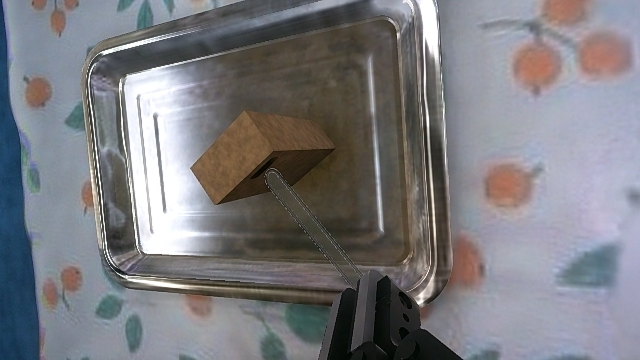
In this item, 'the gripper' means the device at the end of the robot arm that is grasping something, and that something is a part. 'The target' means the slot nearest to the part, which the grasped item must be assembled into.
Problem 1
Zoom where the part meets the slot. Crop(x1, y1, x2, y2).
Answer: crop(200, 130, 320, 250)
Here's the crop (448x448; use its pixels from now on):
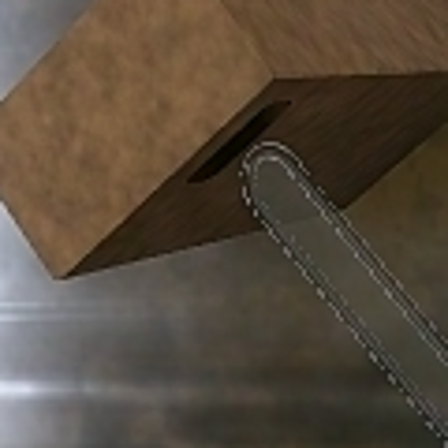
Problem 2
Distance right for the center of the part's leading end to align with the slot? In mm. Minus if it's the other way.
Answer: -0.1
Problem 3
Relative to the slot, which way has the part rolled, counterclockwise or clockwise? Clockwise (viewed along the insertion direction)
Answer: Counterclockwise
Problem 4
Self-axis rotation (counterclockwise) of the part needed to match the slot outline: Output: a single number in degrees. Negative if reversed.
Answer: -23.8
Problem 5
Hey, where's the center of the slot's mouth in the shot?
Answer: [239, 142]
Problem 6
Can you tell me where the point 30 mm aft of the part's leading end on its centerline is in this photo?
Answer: [419, 355]
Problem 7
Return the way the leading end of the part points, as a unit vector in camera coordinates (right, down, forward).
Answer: [-0.65, -0.75, 0.13]
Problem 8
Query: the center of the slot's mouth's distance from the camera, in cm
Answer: 14.8 cm
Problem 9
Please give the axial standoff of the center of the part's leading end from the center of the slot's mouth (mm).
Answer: 1.8 mm
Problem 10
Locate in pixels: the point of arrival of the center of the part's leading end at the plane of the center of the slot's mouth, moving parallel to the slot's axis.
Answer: [240, 141]
